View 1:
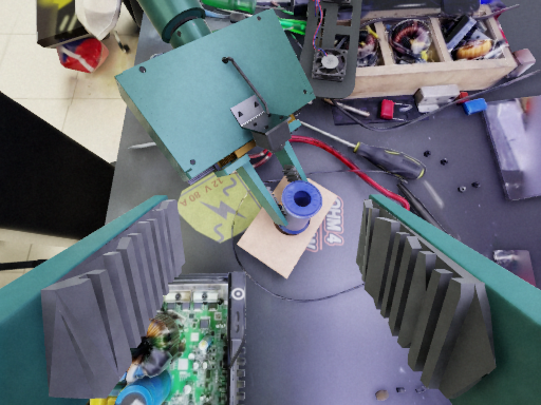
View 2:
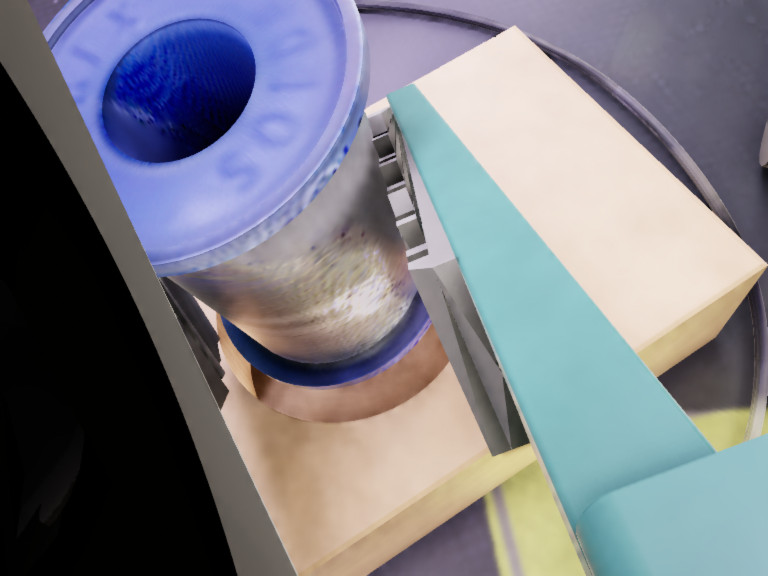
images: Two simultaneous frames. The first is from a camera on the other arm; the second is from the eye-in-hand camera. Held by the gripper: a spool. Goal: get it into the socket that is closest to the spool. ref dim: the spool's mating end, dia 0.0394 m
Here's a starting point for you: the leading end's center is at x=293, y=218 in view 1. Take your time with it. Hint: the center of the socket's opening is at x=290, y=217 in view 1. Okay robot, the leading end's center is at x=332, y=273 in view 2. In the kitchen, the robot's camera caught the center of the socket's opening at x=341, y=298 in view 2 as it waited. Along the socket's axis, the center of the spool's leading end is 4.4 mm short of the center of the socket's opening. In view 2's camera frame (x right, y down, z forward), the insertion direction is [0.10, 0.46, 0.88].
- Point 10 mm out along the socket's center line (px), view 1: x=291, y=215
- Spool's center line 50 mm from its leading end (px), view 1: x=302, y=200
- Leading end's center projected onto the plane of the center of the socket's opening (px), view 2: x=336, y=285
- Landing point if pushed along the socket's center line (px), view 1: x=292, y=218

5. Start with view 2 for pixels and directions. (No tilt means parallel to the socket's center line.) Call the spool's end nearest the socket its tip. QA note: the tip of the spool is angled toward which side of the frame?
Right

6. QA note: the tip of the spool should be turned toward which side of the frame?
Left

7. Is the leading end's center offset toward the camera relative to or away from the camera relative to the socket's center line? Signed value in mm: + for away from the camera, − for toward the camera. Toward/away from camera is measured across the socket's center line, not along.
3

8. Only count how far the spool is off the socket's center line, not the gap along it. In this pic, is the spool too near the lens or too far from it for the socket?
Too far

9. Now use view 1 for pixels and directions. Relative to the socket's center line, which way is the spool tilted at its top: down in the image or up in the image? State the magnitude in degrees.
Up, 9°

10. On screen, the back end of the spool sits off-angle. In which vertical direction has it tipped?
Up
